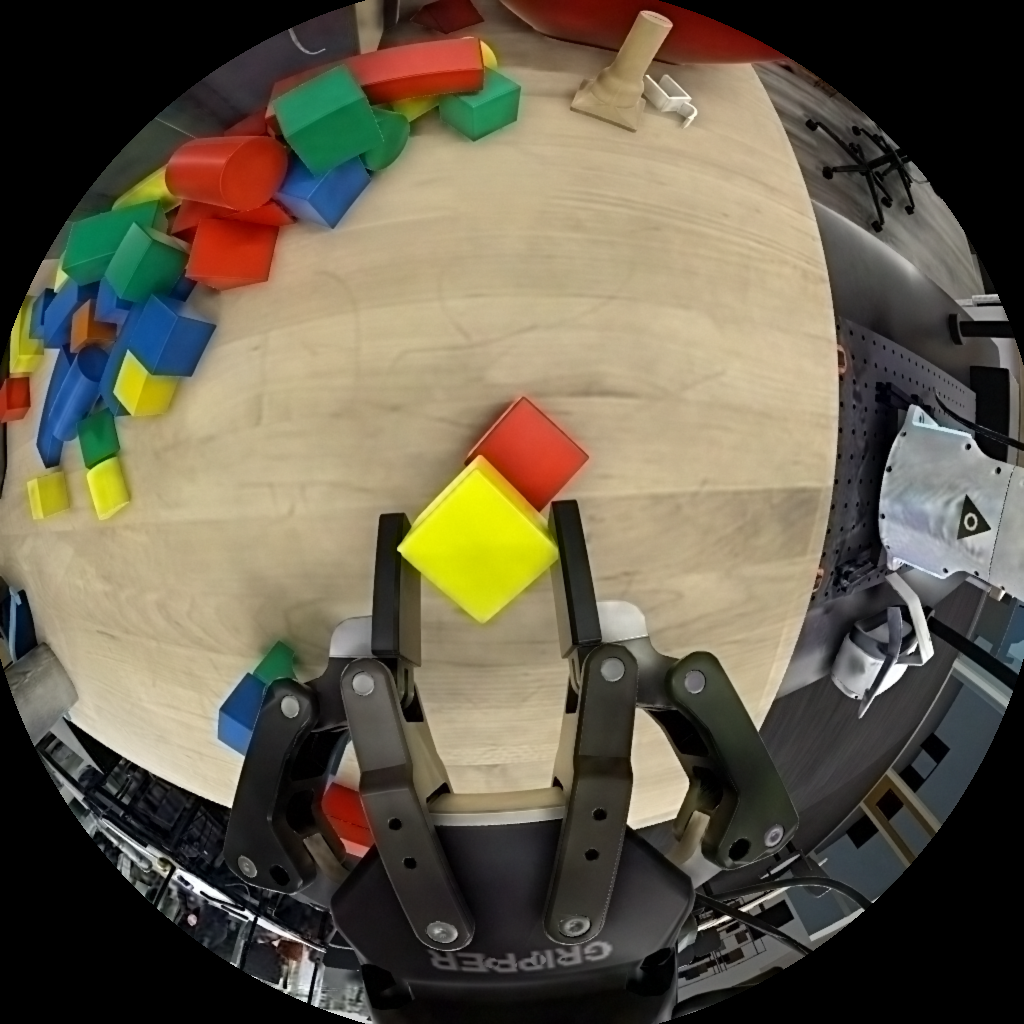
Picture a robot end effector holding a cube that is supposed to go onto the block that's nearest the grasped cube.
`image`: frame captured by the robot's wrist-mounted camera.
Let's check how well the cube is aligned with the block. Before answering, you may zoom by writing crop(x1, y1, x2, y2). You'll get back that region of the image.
crop(280, 360, 650, 730)
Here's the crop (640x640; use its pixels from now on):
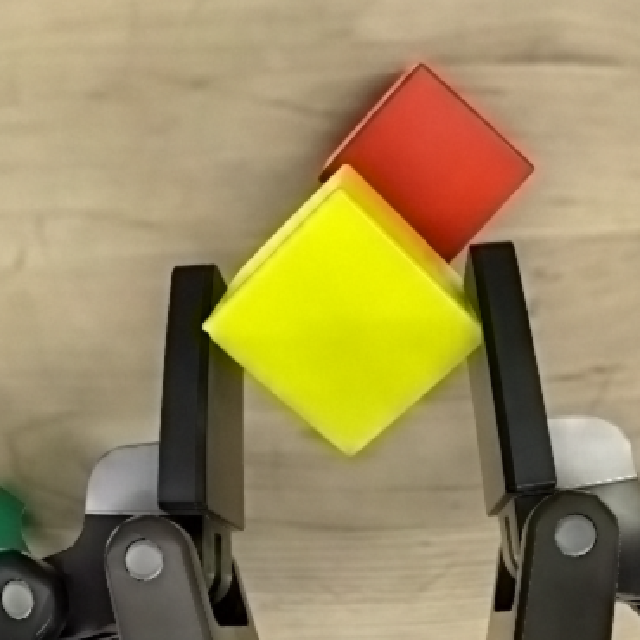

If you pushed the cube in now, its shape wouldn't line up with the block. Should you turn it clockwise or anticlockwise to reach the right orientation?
Turn it anticlockwise.

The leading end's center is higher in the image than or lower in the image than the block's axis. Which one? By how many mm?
Lower, 17.9 mm

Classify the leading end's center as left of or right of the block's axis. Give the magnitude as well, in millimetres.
Left, 14.9 mm

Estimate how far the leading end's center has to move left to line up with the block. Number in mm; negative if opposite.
-14.9

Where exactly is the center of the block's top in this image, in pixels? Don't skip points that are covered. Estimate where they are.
(428, 173)

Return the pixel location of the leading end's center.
(349, 275)

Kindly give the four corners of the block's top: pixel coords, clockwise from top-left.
(421, 59), (538, 168), (434, 281), (314, 179)

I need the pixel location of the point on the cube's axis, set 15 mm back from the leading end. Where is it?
(347, 301)

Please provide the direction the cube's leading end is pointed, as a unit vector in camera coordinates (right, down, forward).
[-0.05, -0.26, 0.96]

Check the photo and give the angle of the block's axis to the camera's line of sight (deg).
9°

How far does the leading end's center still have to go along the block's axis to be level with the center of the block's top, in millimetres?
Hard to tell from nearly end-on: roughly 0 to 11 mm. A look from the side would help.

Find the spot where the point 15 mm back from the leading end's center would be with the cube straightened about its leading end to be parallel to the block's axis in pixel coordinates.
(348, 301)

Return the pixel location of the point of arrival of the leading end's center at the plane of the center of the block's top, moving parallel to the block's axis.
(349, 267)
